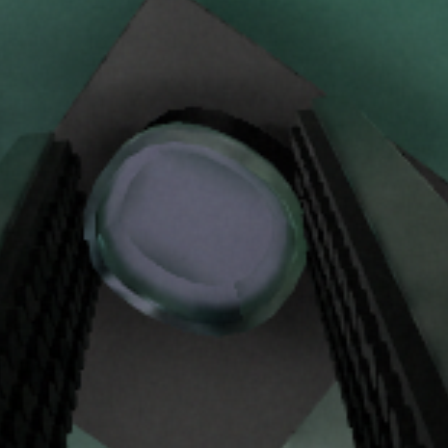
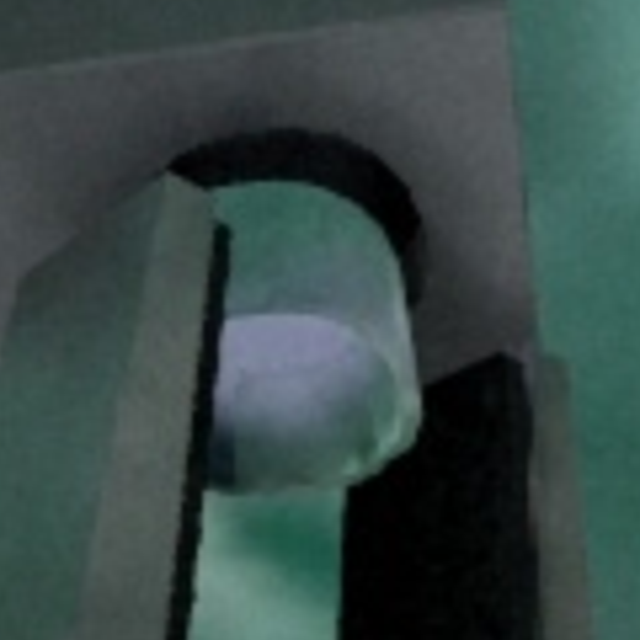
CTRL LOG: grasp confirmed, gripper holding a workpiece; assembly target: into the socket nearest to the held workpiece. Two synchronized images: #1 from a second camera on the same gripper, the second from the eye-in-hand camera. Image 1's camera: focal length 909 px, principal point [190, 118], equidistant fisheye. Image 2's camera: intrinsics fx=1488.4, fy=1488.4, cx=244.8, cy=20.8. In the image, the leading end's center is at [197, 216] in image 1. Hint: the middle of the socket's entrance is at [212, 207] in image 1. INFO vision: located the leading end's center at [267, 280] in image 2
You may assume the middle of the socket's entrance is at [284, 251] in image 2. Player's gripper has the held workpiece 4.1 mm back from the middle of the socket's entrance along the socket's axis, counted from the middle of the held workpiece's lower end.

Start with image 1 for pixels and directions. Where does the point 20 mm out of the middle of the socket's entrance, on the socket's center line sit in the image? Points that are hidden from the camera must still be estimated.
[199, 234]
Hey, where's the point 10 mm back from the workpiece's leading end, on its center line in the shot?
[196, 231]
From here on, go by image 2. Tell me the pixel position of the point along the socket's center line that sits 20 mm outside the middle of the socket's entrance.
[289, 439]
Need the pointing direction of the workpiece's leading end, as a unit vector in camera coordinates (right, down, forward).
[-0.04, -0.66, 0.75]
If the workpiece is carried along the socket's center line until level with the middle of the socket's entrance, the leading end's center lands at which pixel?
[267, 245]
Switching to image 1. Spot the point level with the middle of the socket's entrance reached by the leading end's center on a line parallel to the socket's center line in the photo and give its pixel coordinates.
[200, 211]
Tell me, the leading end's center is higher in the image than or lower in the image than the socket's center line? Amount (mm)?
1 mm lower
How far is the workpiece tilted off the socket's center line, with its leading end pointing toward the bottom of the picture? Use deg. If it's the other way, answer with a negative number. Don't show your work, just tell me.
-1
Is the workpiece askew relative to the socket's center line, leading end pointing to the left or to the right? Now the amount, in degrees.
4° left
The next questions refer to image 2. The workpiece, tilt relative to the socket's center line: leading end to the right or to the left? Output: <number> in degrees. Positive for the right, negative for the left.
-2
